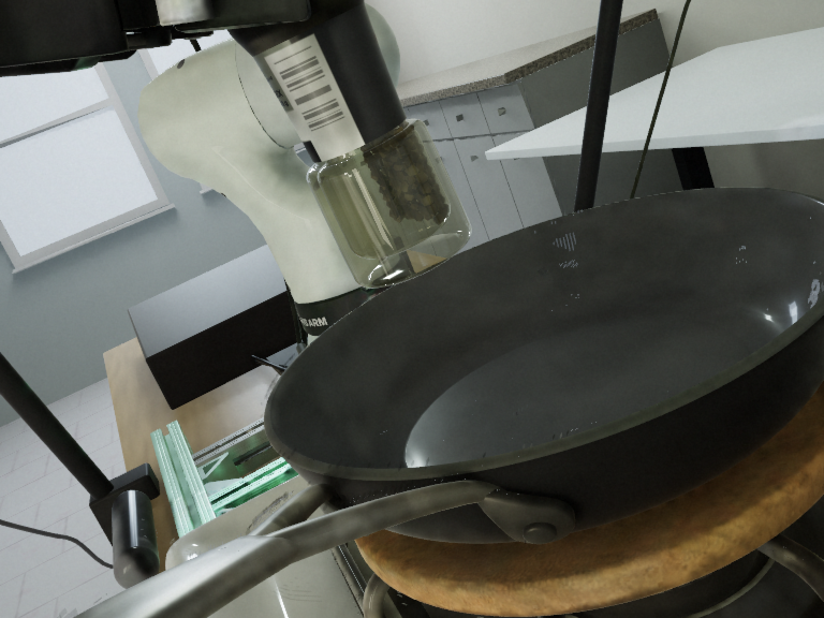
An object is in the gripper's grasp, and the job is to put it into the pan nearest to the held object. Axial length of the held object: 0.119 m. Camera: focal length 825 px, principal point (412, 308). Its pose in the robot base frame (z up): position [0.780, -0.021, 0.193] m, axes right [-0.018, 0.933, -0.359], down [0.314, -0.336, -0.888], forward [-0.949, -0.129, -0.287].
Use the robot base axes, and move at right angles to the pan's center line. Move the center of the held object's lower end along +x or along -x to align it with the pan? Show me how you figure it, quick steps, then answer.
Move right ≈ 32.7 mm, along [-0.05, 1.00, 0.00]
Move to the far side ≈ 9.8 mm, along [-1.00, -0.05, 0.00]
x: 32.7 × -0.05 + 9.8 × -1.0 = -11.4 mm
Answer: -x

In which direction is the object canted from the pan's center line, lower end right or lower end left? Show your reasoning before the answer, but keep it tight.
Lower end at (415, 258)
50 mm back along its center line: (350, 120)
If it were straight, that would be at (359, 115)
The difference has a component of 9.4 px left
At about 3.17 px/mm, that's 9.4 / 3.17 = 3.0 mm
Its top leans asin(3.0 / 50) = 3° that way, so its lower end points right
Answer: right

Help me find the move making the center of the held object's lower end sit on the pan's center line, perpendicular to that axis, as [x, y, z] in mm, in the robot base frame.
[-11.3, 32.2, 0.0]

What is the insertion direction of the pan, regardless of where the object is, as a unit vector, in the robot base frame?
[0.00, 0.00, -1.00]

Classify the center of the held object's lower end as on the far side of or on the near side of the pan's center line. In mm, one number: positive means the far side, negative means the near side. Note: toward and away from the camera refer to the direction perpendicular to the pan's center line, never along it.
-9.8

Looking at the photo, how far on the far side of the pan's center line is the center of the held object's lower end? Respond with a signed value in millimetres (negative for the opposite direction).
-9.8

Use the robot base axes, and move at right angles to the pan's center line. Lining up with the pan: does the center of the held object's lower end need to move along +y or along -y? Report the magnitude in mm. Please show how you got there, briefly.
Move right ≈ 32.7 mm, along [-0.05, 1.00, 0.00]
Move to the far side ≈ 9.8 mm, along [-1.00, -0.05, 0.00]
y: 32.7 × 1.0 + 9.8 × -0.05 = 32.2 mm
Answer: 32.2 mm +y

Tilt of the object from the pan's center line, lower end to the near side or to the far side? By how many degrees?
4° to the far side

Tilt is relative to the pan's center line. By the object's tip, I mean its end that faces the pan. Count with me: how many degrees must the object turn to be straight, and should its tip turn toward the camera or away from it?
4 degrees, toward the camera.

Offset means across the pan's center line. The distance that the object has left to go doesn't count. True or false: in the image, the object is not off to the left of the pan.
False
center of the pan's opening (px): (534, 302)
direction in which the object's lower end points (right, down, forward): [0.41, 0.84, 0.35]
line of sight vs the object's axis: 73°
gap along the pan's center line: 32.5 mm
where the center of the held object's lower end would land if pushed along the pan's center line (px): (449, 344)
